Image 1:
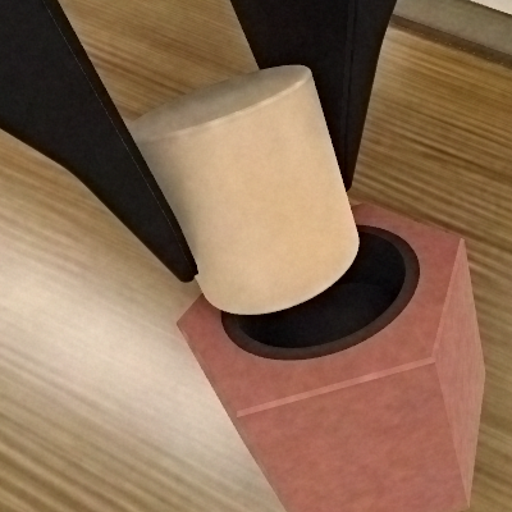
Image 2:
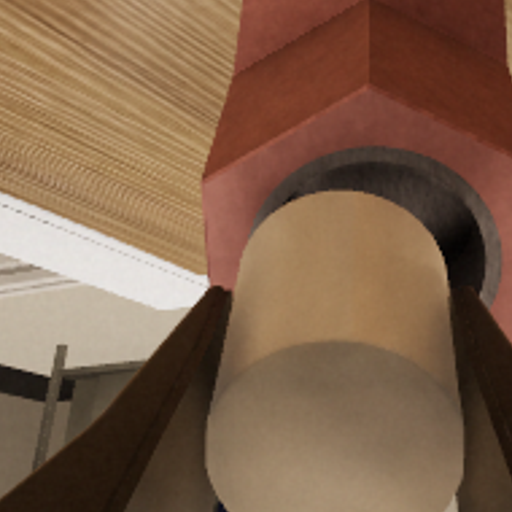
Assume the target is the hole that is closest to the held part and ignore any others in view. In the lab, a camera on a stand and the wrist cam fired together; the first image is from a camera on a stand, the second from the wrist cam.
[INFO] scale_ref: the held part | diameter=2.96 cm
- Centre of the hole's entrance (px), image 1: (316, 279)
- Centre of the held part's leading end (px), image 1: (280, 258)
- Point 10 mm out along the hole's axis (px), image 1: (301, 236)
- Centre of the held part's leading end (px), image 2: (343, 282)
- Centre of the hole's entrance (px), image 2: (375, 263)
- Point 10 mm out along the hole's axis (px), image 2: (375, 307)
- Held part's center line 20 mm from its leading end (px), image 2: (338, 386)
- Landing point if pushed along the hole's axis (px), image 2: (344, 252)
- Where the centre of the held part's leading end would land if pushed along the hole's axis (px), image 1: (292, 288)
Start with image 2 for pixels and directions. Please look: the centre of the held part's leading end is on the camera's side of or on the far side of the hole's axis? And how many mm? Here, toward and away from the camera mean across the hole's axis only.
2 mm to the camera's side
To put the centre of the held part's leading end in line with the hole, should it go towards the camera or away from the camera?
Away
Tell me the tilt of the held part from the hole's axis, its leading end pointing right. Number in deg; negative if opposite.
+1
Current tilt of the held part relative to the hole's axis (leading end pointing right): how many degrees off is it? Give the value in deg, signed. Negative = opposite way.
+1
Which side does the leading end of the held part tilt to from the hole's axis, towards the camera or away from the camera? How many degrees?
0°
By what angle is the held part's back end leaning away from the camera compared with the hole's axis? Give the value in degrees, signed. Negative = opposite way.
0
